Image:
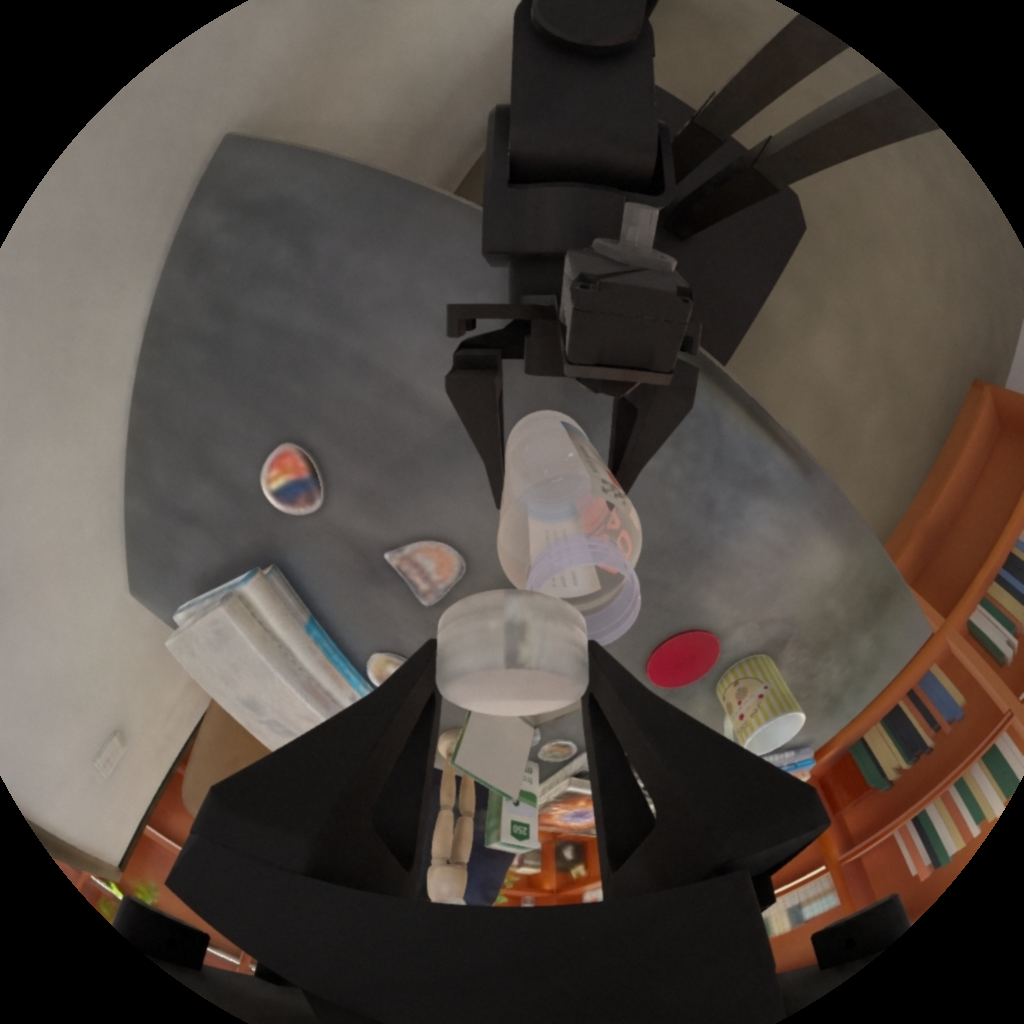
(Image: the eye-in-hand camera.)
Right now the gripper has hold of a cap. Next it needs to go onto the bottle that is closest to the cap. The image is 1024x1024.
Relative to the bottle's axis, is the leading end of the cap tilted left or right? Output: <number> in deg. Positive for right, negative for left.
+2
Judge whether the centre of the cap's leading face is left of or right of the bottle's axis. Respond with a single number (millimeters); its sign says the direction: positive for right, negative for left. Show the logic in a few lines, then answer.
Leading end at (512, 629), bottle at (586, 610)
Gap along the axis ≈ 8.0 mm
Pushed straight on, it lands at (512, 612)
Its miss has a component of 73.3 px left
Scale that way ≈ 3.31 px/mm
Offset = 73.3 / 3.31 = 22.1 mm
So: -22.1
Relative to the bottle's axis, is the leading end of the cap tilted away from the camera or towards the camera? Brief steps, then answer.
Leading end at (512, 629)
20 mm back along its center line: (512, 694)
If it were straight, that would be at (511, 681)
The difference has a component of 16.0 px away from the camera
At about 2.53 px/mm, that's 16.0 / 2.53 = 6.3 mm
Its rear end leans asin(6.3 / 20) = 18° that way, so its leading end points towards the camera
So: towards
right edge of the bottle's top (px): (641, 603)
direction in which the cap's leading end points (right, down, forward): [0.00, -0.68, 0.74]
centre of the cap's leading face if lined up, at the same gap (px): (589, 627)
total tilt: 18°
